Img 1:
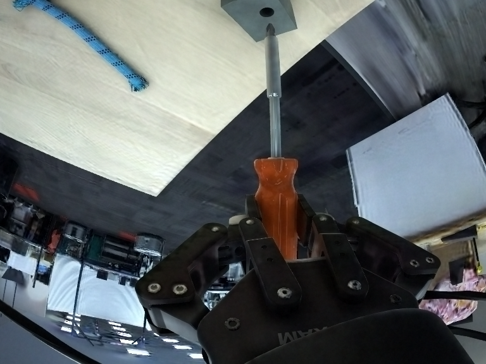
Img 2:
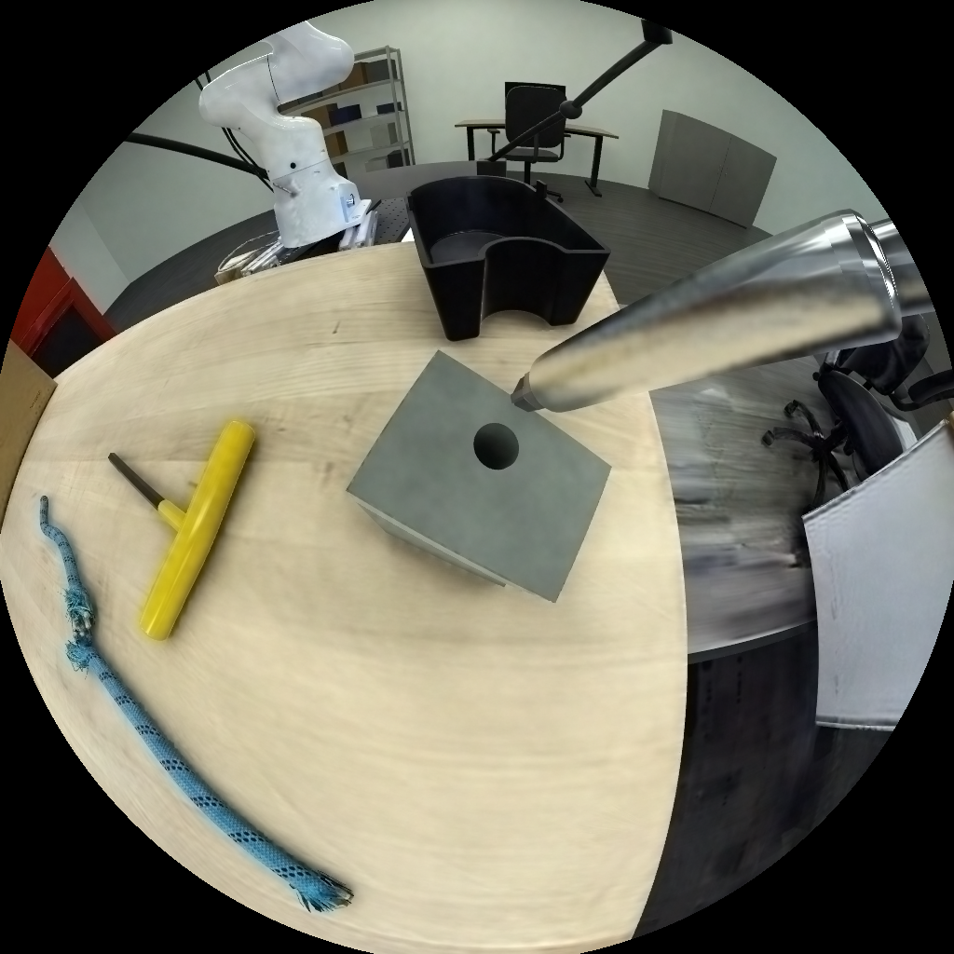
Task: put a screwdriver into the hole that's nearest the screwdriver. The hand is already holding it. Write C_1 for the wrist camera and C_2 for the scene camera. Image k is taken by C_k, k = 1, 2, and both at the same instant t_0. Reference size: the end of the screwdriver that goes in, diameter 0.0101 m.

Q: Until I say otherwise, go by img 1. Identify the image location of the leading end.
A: (270,23)
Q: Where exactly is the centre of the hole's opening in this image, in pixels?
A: (266,12)
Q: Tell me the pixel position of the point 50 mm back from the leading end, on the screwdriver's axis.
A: (273,82)
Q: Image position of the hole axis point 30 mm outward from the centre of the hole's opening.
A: (271,38)
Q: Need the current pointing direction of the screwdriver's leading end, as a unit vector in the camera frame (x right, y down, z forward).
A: [-0.02, -1.00, -0.07]
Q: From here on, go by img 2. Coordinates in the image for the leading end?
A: (515,399)
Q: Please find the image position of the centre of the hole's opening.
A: (496,446)
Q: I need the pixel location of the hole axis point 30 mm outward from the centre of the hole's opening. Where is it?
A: (558,406)
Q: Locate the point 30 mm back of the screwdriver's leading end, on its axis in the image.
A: (623,355)
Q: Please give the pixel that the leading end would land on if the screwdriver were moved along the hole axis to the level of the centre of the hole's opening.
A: (485,426)
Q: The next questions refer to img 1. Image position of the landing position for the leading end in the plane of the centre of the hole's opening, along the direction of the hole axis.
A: (267,7)
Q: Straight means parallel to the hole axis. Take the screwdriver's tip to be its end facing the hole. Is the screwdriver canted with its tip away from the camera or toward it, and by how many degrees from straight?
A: Tip toward the camera, 8°
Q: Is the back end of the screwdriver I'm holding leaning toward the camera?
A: No.
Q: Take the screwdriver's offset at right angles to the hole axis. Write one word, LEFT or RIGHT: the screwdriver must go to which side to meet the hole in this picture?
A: LEFT
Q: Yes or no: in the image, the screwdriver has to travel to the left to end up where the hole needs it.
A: Yes
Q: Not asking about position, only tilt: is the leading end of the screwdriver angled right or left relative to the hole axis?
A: Right
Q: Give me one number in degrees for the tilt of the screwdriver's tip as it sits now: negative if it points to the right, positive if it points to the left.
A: -4°
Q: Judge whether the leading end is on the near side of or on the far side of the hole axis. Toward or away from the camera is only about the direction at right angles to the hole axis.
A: Near side
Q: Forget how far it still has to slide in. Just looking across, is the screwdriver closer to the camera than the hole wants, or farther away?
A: closer
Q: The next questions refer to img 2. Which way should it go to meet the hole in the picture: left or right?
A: Right
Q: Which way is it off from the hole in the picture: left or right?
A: Left
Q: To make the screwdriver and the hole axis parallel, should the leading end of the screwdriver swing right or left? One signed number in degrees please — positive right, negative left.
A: 3
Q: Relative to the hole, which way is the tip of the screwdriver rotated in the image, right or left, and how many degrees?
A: Left, 3 degrees
